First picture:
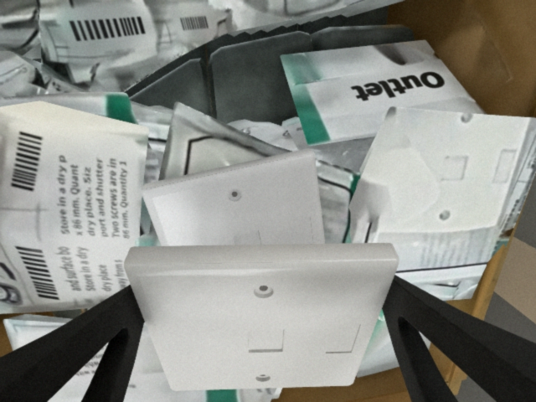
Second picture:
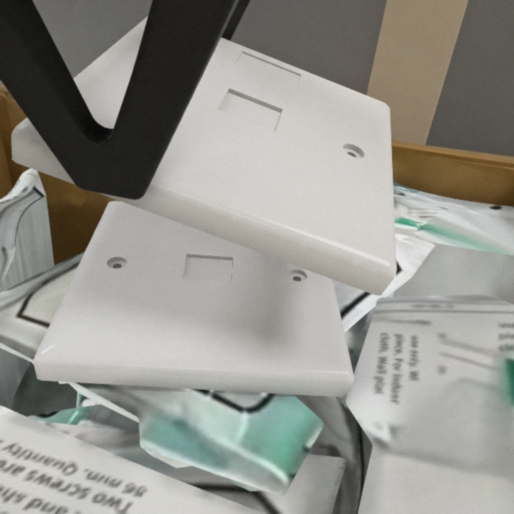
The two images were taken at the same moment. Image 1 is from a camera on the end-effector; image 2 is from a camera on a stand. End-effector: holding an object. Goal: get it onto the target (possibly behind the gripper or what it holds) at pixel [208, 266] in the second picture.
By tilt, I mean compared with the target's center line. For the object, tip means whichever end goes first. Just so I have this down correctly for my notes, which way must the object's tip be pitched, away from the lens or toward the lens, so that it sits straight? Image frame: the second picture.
Toward

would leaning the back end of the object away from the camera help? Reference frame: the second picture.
yes

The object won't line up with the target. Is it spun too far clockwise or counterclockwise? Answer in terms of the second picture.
It's spun 10° too far clockwise.

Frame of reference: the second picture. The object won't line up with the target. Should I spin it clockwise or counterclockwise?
Spin it 10° counterclockwise.

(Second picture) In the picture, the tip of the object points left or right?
left

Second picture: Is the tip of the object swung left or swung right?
It's swung left.

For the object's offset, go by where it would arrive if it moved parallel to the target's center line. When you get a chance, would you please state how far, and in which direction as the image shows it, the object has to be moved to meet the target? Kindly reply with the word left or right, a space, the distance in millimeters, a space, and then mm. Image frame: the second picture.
left 8.2 mm

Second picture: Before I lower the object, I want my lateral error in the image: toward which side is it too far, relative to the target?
The right.

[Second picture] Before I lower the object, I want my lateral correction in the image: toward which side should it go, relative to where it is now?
The left.

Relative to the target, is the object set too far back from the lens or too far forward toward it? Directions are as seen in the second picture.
Too far forward toward the lens, 0.8 mm.

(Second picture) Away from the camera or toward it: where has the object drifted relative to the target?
Toward it

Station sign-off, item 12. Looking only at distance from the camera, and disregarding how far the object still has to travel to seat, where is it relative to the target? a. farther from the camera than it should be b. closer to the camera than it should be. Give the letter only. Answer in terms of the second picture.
b
